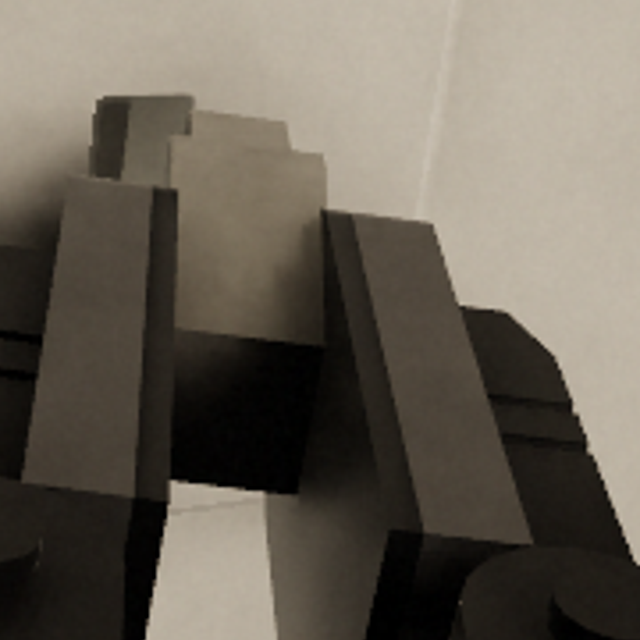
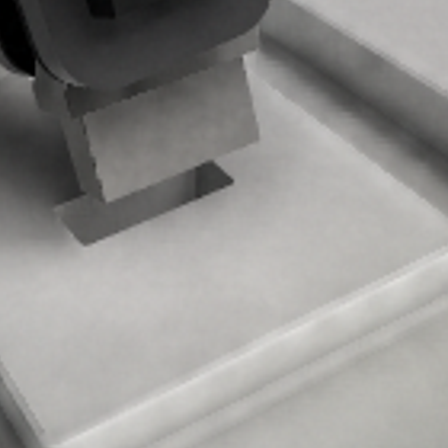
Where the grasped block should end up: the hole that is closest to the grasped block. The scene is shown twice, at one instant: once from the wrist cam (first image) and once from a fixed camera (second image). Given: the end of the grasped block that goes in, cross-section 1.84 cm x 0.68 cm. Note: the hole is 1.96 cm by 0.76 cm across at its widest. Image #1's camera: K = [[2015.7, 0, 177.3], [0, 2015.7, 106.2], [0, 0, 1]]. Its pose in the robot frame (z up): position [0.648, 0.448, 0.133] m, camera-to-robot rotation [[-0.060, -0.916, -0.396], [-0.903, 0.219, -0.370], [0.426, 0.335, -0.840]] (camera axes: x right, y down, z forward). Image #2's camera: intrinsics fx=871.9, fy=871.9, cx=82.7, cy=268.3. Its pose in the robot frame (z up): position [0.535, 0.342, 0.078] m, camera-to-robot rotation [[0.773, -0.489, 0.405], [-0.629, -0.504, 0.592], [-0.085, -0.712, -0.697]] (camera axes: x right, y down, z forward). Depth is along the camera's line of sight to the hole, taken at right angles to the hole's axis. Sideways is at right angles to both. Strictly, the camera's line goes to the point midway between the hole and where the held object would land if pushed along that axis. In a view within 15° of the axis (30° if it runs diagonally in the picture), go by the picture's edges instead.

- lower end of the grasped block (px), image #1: [217, 239]
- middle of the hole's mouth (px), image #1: [131, 226]
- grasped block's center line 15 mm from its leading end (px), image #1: [225, 333]
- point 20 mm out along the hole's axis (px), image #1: [260, 348]
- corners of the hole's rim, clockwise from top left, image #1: [97, 98], [195, 94], [163, 345], [68, 354]
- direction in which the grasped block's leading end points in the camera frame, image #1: [-0.02, -0.33, 0.94]
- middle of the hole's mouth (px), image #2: [144, 194]
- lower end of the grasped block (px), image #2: [170, 166]
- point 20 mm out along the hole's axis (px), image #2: [136, 35]
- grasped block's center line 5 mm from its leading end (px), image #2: [158, 120]
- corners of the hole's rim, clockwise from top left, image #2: [52, 207], [198, 148], [235, 181], [83, 246]
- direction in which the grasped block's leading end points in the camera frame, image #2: [0.28, 0.89, 0.36]
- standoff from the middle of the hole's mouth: 5.9 mm
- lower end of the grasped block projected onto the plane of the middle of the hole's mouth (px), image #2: [171, 208]
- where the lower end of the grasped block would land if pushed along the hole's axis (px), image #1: [180, 206]

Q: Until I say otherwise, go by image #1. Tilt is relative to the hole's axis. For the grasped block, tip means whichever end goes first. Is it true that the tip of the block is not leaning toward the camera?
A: Yes

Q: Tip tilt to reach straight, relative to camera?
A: 19° toward the camera.

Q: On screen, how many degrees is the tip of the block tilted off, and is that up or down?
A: 16°, up

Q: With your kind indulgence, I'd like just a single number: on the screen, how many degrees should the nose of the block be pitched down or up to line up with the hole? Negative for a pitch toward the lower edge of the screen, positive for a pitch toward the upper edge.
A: -16°

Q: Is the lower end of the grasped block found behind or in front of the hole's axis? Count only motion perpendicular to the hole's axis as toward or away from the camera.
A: behind

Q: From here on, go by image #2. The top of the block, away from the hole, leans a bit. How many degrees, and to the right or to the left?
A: 12° to the left

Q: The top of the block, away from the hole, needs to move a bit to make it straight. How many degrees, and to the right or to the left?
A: 12° to the right
